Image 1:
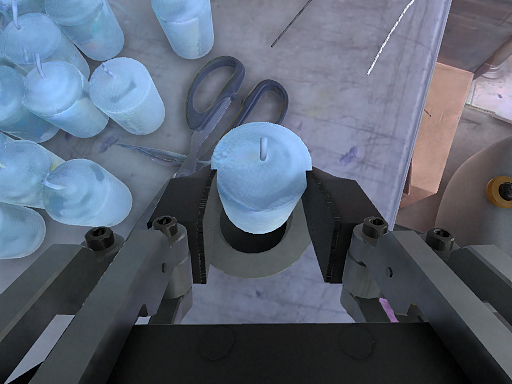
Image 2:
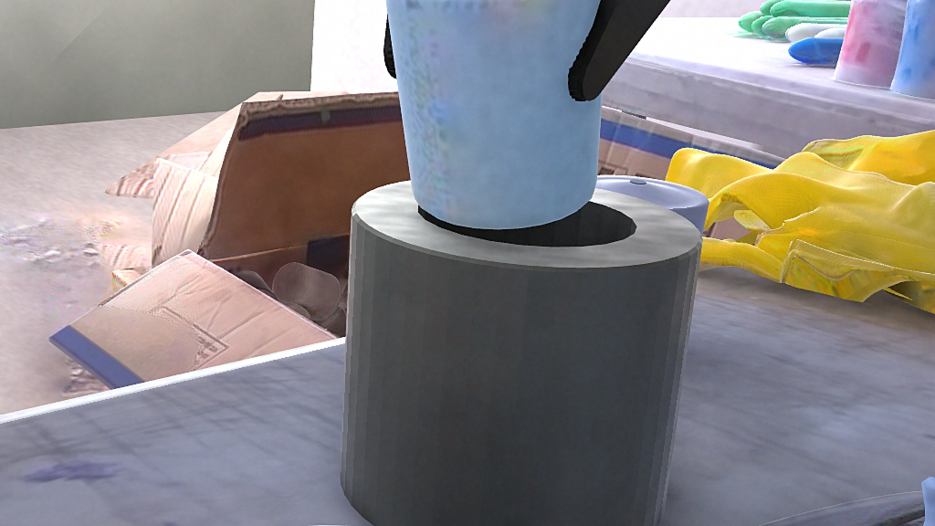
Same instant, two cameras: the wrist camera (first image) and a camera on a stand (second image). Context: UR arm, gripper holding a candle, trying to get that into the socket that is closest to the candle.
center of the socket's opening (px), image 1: x=252, y=212
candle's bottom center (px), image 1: x=257, y=202
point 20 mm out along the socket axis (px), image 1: x=251, y=205
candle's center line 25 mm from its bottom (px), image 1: x=260, y=180
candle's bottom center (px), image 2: x=504, y=195
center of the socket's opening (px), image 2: x=526, y=215
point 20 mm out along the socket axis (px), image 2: x=536, y=109
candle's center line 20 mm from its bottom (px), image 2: x=500, y=90
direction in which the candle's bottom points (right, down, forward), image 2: [0.05, 0.90, 0.43]
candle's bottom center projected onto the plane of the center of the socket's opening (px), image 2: x=502, y=217
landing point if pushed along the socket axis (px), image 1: x=257, y=203
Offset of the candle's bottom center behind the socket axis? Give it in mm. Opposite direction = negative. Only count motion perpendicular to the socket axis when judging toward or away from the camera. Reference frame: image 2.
-3
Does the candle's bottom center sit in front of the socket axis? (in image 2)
yes
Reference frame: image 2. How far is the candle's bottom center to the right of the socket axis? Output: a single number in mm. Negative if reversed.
-4
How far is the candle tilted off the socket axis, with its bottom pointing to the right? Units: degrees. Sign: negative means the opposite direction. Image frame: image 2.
6
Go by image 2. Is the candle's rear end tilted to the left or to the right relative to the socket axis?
left
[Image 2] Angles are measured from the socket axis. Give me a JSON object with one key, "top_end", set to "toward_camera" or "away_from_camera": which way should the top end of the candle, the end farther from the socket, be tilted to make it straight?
{"top_end": "away_from_camera"}
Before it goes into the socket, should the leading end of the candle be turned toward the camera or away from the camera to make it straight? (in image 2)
toward
